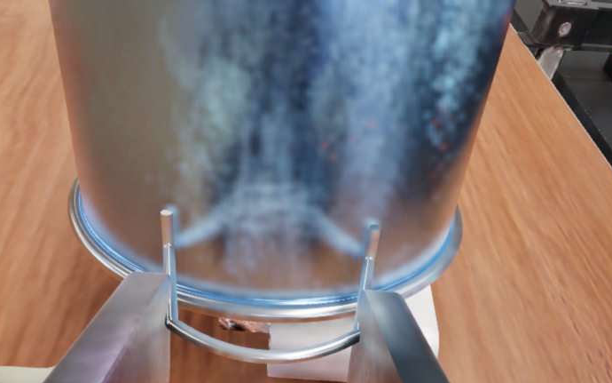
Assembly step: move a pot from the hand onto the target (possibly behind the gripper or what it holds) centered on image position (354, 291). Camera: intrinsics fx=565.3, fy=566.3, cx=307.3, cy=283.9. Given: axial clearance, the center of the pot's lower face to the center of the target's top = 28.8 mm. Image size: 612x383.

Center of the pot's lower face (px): [271, 196]
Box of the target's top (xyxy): [269, 249, 442, 338]
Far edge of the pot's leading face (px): [294, 124]
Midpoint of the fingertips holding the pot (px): [265, 340]
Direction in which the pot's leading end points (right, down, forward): [-0.10, 0.79, 0.61]
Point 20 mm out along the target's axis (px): [366, 241]
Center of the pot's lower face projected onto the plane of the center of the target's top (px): [266, 274]

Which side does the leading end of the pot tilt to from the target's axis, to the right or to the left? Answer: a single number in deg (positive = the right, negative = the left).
1

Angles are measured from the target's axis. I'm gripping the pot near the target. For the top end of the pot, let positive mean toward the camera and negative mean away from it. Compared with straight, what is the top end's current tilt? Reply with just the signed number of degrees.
-9

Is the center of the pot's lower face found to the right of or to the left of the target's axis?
Left

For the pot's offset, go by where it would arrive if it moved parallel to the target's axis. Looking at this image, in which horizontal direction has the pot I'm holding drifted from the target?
To the left.

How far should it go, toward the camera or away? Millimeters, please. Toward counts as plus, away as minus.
+1.6 mm

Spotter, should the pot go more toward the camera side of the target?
Yes
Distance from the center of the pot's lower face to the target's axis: 2.62 cm
